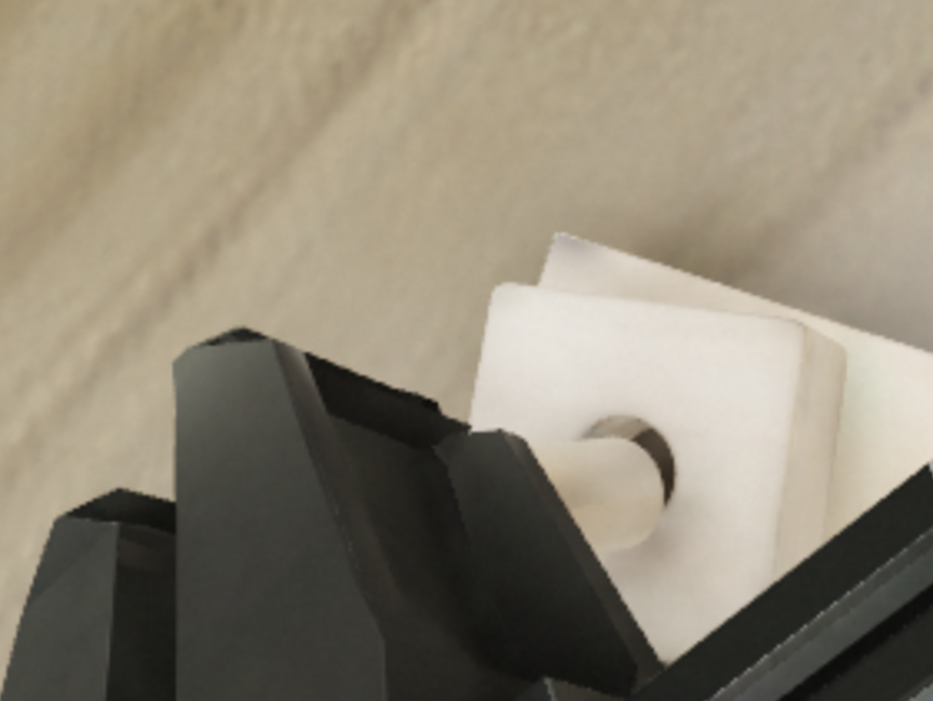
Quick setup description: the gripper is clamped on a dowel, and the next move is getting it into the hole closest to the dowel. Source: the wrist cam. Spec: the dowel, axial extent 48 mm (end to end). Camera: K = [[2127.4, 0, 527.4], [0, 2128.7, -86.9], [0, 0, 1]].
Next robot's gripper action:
Tilt the dowel's tail end 17° right and 5° toward the top of the picture, pivoting on its leading end. Move the dowel 1 mm left and 2 mm toward the top of the picture. Then push it straight in.
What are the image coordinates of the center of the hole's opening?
(621, 471)
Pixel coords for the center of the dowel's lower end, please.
(619, 492)
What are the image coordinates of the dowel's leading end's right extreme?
(666, 493)
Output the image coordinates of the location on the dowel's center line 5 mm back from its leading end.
(588, 497)
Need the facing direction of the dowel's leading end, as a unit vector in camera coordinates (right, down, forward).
[0.55, 0.14, 0.83]
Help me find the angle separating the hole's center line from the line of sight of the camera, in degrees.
13°
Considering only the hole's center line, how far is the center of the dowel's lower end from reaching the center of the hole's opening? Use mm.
Unclear from nearly end-on: probably 0 to 18 mm. A side view would settle it.
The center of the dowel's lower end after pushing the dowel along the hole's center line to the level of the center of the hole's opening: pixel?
(627, 492)
